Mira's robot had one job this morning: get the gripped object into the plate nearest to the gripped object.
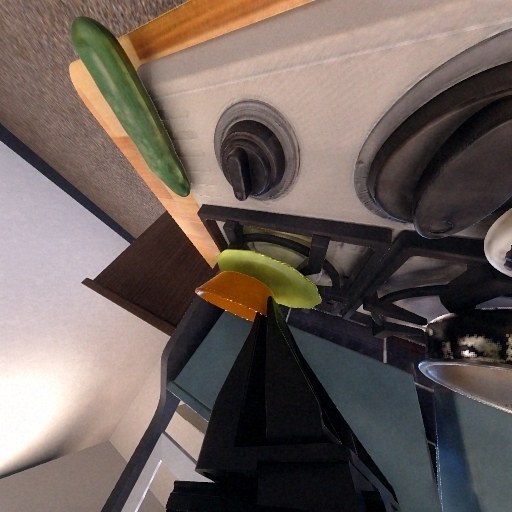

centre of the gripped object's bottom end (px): (247, 283)
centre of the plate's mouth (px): (264, 283)
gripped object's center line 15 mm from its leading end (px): (241, 298)
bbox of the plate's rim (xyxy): [227, 257, 307, 304]
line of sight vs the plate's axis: 69°
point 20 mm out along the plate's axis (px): (256, 303)
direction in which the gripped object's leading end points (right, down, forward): [0.34, -0.82, 0.45]
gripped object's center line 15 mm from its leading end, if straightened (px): (240, 297)
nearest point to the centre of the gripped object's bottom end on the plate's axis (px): (262, 288)
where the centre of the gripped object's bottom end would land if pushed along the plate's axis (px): (249, 279)
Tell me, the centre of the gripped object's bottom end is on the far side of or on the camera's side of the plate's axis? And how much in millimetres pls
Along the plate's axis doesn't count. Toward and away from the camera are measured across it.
Unclear from this view: somewhere between 1.0 mm to the camera's side and 11.0 mm to the far side. I'd look again from closer, or from another side.
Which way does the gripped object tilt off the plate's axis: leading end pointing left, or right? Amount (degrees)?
4° left
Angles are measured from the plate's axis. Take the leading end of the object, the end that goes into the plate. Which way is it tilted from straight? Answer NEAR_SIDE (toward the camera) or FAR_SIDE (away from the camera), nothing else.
NEAR_SIDE
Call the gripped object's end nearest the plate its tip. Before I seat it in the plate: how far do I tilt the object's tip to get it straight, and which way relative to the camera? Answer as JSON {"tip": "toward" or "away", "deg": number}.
{"tip": "away", "deg": 3}
